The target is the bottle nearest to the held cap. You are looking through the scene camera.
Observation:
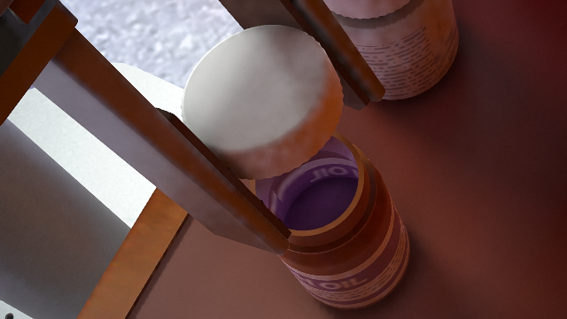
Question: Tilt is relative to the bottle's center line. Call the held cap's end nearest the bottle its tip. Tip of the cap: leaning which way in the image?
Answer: Right
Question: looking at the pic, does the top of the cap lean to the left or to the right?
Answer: left
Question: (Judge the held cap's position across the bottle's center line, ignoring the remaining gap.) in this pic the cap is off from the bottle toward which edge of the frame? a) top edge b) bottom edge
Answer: a
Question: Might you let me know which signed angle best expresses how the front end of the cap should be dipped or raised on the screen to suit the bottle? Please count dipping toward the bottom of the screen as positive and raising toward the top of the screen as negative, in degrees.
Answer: -11°
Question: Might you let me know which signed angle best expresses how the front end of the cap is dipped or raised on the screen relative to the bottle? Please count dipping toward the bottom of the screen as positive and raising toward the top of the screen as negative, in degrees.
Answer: +11°
